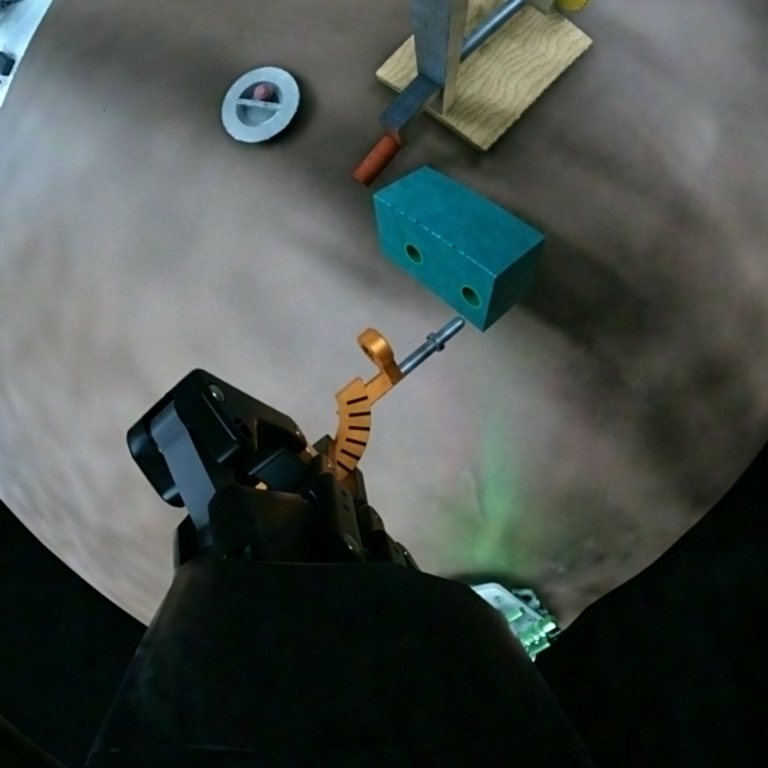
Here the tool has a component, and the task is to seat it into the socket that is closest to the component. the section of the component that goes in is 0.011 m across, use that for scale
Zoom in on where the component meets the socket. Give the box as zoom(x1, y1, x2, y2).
zoom(410, 250, 530, 370)
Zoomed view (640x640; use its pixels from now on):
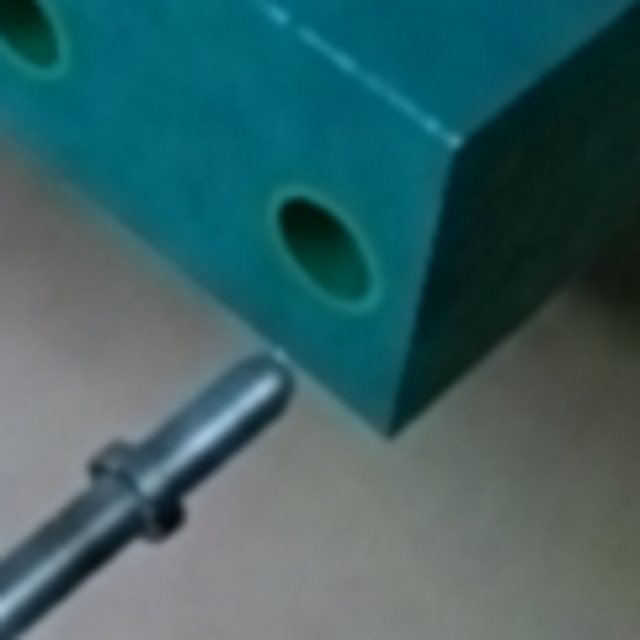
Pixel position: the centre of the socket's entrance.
(324, 249)
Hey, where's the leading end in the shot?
(279, 371)
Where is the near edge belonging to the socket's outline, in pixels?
(348, 228)
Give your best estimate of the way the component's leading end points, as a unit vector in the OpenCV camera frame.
[0.76, -0.64, 0.15]
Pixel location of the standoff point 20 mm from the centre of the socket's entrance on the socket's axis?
(193, 355)
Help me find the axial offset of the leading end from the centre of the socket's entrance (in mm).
14.9
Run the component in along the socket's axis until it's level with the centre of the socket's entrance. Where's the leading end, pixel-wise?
(375, 292)
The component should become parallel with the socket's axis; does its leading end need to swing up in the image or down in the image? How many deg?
0 degrees
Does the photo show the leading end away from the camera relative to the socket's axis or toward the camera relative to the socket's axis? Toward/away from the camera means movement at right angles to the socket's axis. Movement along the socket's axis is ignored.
Toward
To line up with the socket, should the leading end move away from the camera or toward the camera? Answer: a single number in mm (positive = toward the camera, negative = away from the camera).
-2.6
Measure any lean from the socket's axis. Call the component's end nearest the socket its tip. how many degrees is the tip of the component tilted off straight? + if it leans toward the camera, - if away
+3°
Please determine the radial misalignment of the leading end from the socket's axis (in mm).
7.3
